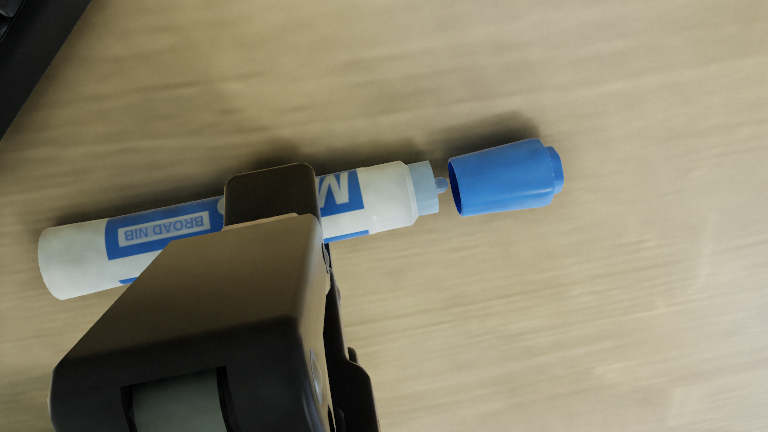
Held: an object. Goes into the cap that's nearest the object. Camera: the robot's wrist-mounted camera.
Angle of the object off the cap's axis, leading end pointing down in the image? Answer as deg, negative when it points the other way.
0
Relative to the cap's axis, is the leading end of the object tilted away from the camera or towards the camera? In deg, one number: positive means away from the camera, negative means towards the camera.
0
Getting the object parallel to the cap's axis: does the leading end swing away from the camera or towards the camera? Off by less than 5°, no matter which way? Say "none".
none
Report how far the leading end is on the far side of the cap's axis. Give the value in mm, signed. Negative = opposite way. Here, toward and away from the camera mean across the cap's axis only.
0
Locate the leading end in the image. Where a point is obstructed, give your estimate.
(448, 183)
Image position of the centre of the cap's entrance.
(455, 187)
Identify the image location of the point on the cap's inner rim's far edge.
(451, 188)
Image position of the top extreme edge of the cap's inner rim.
(449, 161)
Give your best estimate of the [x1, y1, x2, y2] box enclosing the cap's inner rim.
[448, 161, 461, 214]
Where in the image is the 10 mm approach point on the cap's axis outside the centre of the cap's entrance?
(417, 195)
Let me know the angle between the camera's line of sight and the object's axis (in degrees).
82°
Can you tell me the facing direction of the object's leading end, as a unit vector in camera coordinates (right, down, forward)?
[0.98, -0.20, 0.04]
